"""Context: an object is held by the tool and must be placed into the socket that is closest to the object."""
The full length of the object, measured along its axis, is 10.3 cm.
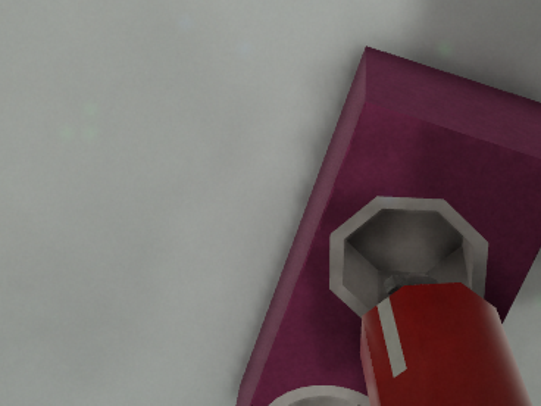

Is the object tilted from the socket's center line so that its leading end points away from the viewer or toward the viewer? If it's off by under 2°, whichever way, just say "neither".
Toward
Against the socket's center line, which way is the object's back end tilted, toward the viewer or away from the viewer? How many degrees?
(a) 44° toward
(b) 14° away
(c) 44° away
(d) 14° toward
b
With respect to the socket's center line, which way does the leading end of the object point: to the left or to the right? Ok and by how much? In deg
Left, 9°
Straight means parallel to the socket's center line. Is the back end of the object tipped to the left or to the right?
right
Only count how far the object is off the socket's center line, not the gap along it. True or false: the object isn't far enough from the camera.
False
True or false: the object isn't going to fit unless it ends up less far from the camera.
True
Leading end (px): (414,286)
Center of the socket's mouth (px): (407,266)
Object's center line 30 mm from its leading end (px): (440,379)
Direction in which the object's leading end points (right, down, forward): [-0.05, -0.53, 0.85]
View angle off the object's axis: 48°
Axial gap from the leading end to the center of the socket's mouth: 2.2 mm
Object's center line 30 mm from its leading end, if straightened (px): (420,358)
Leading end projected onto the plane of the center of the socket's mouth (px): (413,281)
